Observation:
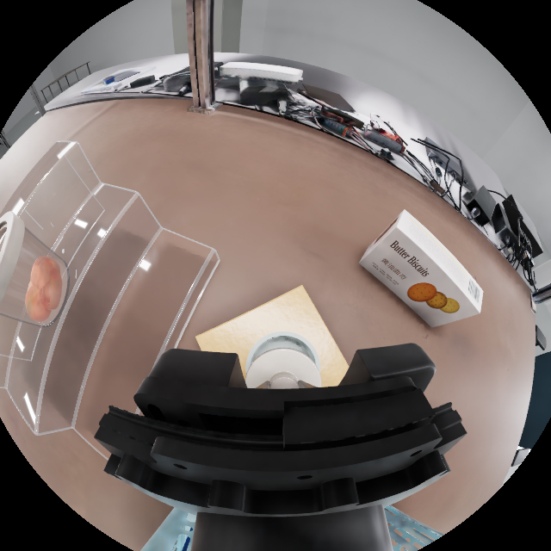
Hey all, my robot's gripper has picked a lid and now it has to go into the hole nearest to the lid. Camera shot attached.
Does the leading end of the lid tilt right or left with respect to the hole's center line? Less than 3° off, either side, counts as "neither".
Right
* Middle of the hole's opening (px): (283, 368)
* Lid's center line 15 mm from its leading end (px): (283, 387)
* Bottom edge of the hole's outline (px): (283, 400)
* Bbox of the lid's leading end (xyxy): [244, 347, 321, 419]
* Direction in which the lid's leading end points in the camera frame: [0.01, 0.34, 0.94]
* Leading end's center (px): (283, 384)
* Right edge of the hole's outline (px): (316, 366)
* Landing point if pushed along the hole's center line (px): (277, 379)

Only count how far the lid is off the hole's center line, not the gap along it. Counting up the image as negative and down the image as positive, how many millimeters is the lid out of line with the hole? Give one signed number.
+12 mm
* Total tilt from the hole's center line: 7°
